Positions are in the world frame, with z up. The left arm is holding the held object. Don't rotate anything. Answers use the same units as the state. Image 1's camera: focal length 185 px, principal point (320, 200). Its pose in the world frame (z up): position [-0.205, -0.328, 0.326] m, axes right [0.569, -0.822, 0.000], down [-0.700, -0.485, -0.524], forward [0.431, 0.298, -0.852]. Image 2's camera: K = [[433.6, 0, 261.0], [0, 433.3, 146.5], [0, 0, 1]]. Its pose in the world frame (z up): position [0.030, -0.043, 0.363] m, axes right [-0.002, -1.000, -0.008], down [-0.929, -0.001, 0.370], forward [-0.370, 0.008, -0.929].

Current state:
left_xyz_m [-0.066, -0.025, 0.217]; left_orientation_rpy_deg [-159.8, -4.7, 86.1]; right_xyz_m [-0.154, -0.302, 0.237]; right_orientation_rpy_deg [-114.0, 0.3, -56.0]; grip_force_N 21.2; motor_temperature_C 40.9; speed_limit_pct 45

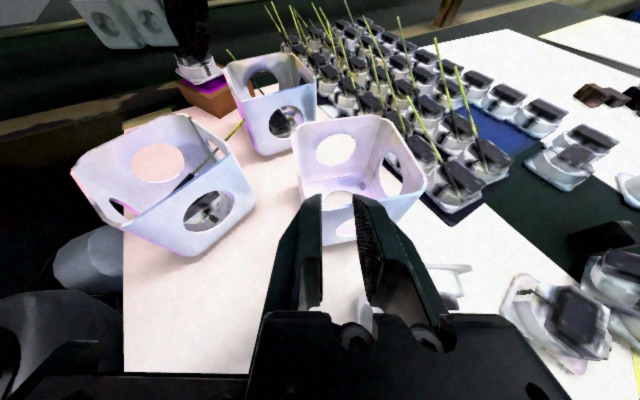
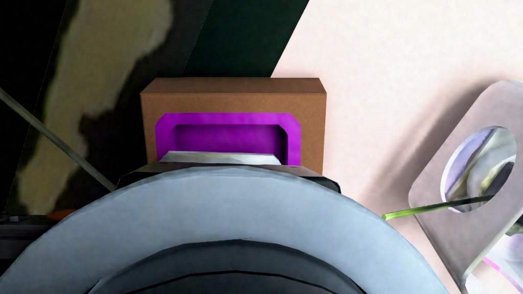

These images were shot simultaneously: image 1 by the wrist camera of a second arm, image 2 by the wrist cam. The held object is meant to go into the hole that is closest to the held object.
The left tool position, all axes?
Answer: [-0.066, -0.025, 0.217]

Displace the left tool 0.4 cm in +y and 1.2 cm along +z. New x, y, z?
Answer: [-0.066, -0.021, 0.229]
